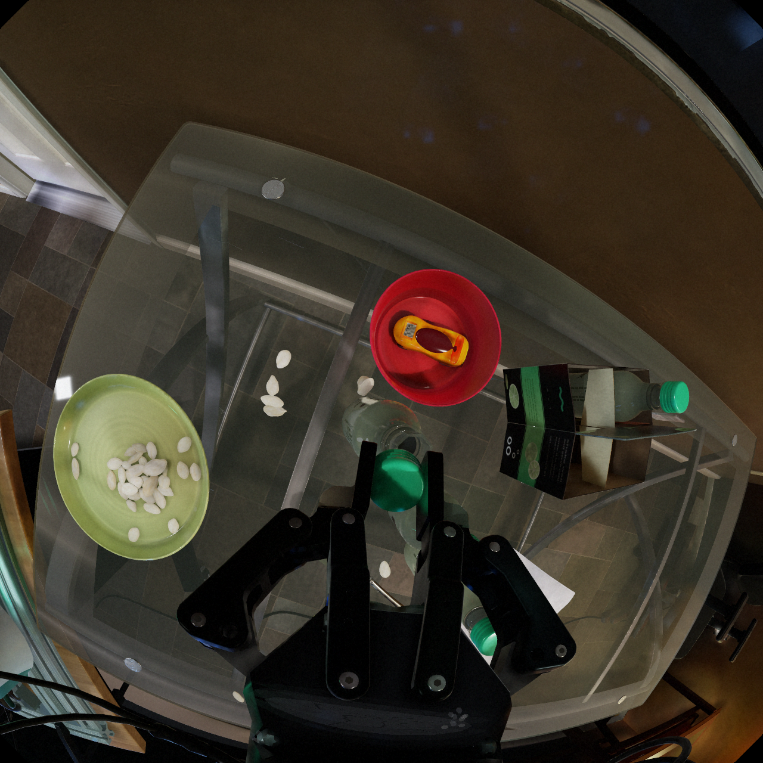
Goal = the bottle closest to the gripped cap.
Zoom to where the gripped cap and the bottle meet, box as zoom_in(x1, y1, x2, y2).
zoom_in(290, 360, 450, 520)
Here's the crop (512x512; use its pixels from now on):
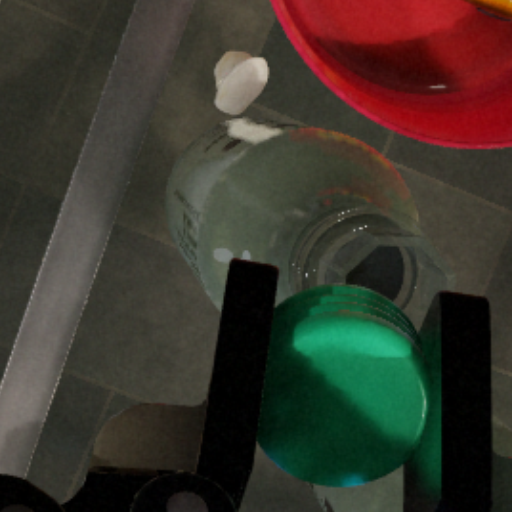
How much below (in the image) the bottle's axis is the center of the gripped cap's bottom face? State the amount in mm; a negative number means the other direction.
8.3
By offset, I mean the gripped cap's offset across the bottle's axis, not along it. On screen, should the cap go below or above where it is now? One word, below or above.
above
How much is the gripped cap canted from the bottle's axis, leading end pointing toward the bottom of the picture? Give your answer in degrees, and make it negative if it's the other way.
-9
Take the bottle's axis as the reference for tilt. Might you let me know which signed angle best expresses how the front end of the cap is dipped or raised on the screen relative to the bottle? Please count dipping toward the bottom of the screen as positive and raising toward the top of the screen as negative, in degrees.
-9°
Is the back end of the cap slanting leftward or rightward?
It slants leftward.
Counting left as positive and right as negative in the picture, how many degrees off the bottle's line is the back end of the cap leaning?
9°
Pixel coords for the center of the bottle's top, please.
[395, 297]
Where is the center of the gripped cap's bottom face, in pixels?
[335, 363]
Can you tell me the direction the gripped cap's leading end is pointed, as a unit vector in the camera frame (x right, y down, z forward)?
[-0.02, -0.13, 0.99]
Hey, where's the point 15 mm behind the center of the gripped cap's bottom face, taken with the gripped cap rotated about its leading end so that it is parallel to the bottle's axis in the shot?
[359, 388]
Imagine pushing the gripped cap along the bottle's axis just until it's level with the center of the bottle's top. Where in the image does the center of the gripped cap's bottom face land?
[326, 353]
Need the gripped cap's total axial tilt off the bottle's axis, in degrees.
13°
